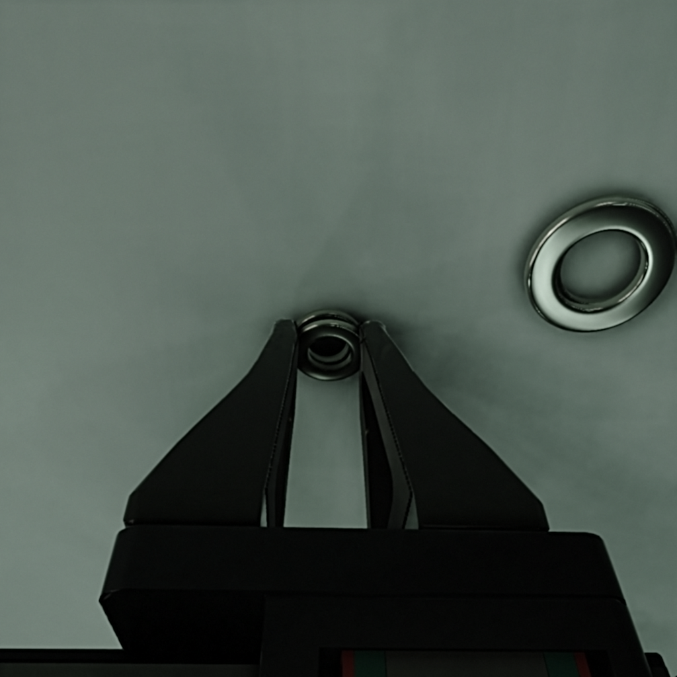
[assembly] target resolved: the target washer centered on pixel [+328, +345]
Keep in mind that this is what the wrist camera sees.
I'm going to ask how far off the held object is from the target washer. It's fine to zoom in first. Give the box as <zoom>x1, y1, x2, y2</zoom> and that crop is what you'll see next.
<zoom>250, 260, 410, 420</zoom>
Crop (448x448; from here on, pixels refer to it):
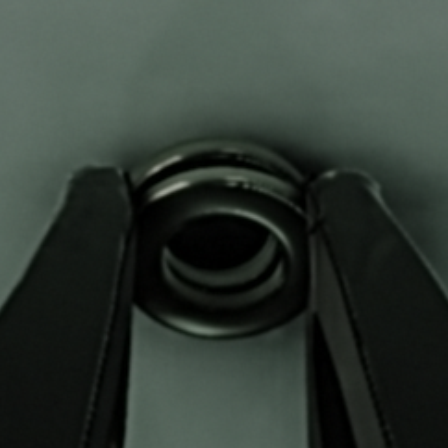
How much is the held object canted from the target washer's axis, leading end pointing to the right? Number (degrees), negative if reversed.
0
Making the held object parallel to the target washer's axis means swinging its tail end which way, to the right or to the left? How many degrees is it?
0°
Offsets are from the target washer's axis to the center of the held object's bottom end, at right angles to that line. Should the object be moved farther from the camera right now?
Yes
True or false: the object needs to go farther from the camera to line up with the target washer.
True
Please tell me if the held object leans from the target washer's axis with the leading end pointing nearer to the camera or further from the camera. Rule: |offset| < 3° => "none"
Nearer
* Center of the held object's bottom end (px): (222, 250)
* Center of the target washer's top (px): (218, 240)
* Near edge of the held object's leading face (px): (222, 165)
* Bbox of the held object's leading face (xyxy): [115, 166, 329, 327]
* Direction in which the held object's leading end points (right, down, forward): [-0.01, -0.64, 0.77]
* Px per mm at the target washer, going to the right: 10.6
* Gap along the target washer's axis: 4 mm
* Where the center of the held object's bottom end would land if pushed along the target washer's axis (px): (222, 223)
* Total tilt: 7°
